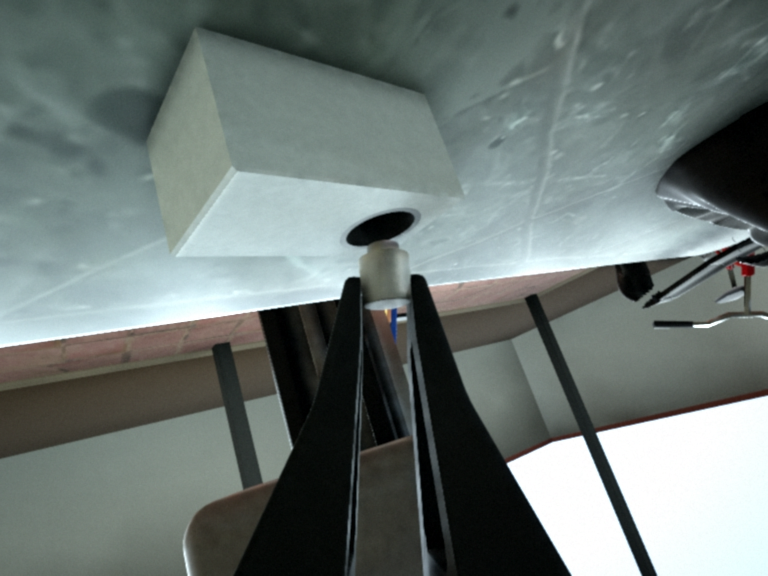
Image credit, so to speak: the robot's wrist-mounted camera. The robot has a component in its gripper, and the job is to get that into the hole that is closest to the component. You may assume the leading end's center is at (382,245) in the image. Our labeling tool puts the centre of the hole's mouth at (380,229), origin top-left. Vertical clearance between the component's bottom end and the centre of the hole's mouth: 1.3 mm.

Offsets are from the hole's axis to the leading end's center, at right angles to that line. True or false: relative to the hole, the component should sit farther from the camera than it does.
False
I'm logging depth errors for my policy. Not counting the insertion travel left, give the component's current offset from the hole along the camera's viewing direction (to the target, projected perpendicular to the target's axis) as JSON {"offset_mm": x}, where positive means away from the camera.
{"offset_mm": 6}
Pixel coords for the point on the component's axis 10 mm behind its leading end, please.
(387,285)
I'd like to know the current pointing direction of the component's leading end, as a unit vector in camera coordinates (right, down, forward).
[-0.11, -0.96, 0.26]
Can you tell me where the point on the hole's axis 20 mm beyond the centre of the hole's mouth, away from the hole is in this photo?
(408,311)
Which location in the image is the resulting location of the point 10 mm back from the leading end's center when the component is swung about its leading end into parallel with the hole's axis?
(395,283)
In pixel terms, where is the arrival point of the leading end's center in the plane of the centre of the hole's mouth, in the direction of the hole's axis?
(380,240)
